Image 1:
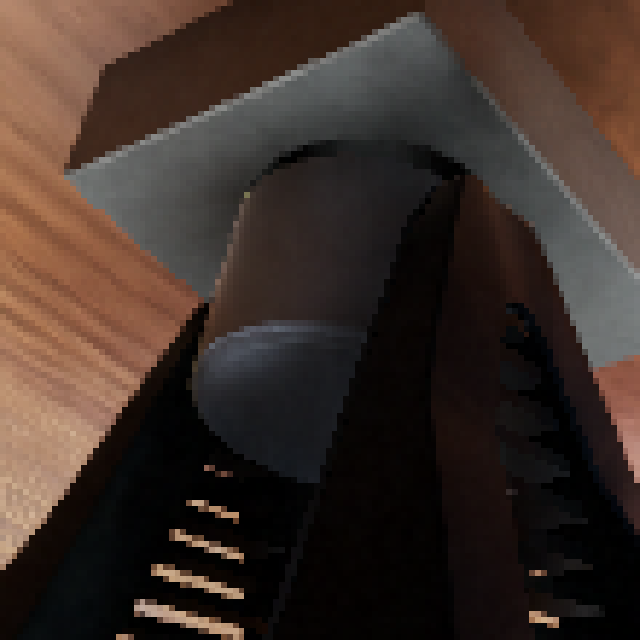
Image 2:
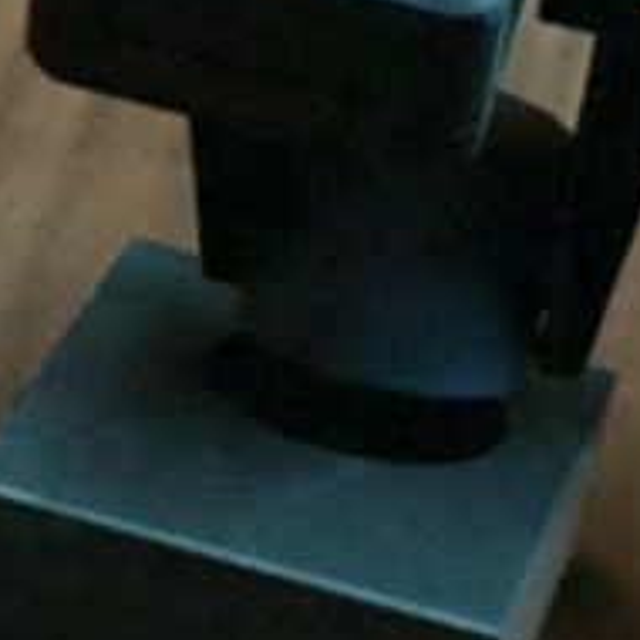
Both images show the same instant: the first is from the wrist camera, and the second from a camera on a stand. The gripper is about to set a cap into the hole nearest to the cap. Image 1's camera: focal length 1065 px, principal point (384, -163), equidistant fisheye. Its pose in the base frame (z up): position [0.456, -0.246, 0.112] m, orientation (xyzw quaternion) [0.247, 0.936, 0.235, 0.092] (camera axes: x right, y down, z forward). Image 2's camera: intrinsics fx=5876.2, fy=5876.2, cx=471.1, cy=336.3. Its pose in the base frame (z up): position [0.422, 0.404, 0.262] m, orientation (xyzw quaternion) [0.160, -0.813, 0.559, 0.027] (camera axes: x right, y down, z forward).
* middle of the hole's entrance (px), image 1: (371, 225)
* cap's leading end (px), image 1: (364, 249)
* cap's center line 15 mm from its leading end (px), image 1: (347, 343)
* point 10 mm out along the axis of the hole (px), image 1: (366, 287)
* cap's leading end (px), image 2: (379, 341)
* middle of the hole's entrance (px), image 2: (357, 394)
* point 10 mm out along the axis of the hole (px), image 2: (378, 308)
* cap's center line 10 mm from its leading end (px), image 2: (400, 252)
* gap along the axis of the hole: 5.7 mm
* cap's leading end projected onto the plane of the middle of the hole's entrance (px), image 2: (368, 389)
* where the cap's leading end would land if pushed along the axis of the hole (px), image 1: (367, 215)
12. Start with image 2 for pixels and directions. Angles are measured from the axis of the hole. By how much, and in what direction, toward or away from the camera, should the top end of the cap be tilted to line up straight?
5° toward the camera
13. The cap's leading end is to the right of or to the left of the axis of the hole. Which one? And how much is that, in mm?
right, 1.0 mm
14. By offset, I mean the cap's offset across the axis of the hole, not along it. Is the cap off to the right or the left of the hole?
It's off to the right.
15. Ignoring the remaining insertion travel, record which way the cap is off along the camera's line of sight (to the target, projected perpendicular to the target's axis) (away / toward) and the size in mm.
Away, 1.9 mm
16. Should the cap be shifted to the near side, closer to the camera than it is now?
Yes
